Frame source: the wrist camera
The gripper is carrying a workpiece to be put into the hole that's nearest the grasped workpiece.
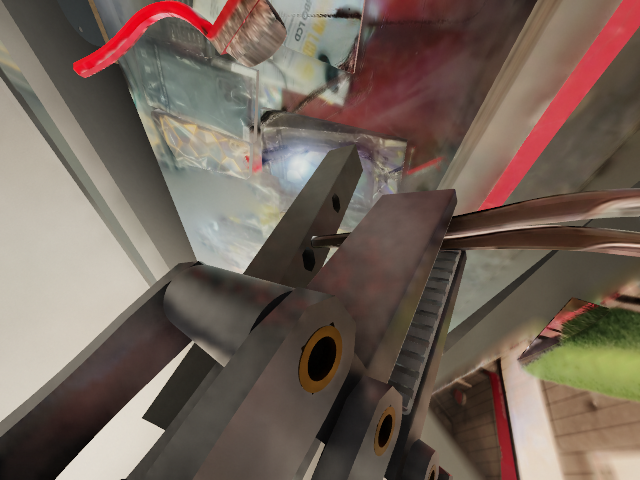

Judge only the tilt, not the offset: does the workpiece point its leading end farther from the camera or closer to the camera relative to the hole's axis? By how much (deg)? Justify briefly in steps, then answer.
If it were straight, the workpiece would be seen about 60° from end-on
It's seen about 55° from end-on
Its rear end leans 60 - 55 = 5° closer to the camera, so its leading end points farther from the camera
=> farther, 5 degrees

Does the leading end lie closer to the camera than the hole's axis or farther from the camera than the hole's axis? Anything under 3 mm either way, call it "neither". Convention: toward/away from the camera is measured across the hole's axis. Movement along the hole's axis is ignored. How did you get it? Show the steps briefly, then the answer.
Leading end at (313, 242), hole at (309, 259)
Gap along the axis ≈ 1.5 mm
Pushed straight in, it lands at (310, 242)
Its miss has a component of 2.3 px farther from the camera
Scale that way ≈ 1.17 px/mm
Offset = 2.3 / 1.17 = 2.0 mm
=> neither

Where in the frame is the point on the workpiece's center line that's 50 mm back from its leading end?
(440, 235)

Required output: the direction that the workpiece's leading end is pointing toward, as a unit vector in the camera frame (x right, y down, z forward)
[-0.83, 0.05, 0.55]

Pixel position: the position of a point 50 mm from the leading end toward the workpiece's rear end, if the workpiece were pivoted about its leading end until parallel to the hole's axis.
(441, 233)
